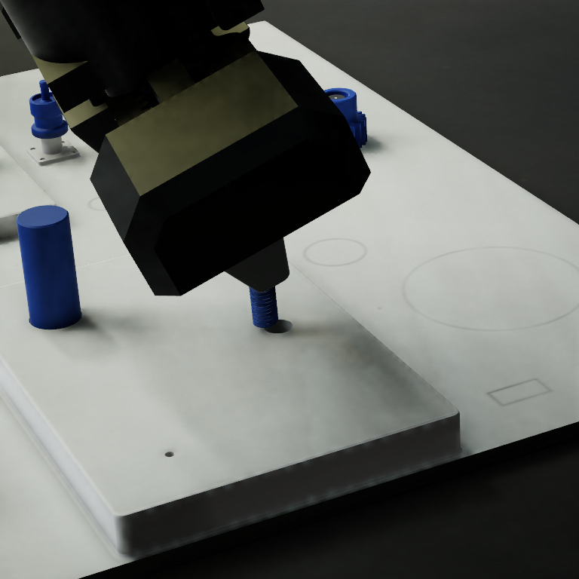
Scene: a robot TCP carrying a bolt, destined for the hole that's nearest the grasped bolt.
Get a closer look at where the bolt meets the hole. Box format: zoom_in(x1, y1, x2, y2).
zoom_in(210, 270, 310, 370)
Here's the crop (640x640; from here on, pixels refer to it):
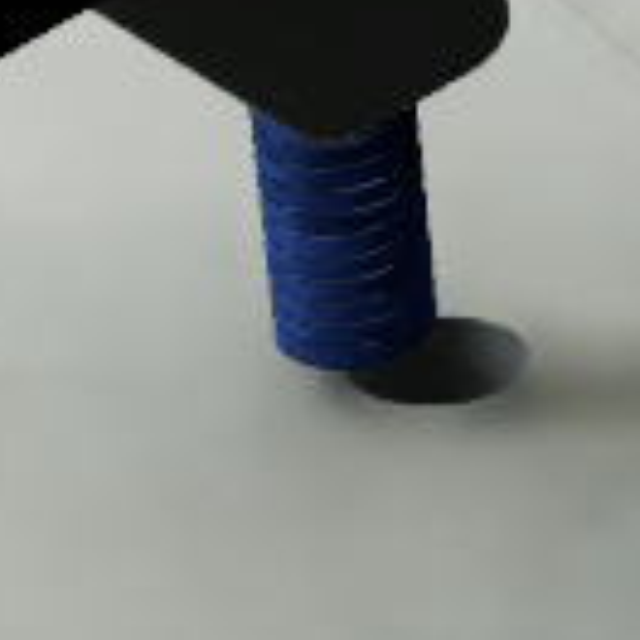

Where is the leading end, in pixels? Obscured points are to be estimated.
(355, 324)

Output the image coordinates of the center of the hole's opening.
(439, 359)

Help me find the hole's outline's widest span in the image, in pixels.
185

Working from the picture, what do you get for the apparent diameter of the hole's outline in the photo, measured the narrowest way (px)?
85

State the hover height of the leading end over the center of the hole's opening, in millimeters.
2

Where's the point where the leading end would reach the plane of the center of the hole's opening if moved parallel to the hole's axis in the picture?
(358, 362)

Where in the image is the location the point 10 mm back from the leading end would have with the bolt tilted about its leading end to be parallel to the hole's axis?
(342, 142)

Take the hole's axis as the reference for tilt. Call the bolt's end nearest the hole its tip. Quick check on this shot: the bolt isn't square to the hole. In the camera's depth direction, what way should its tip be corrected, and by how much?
Toward the camera, 6°

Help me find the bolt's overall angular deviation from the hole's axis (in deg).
6
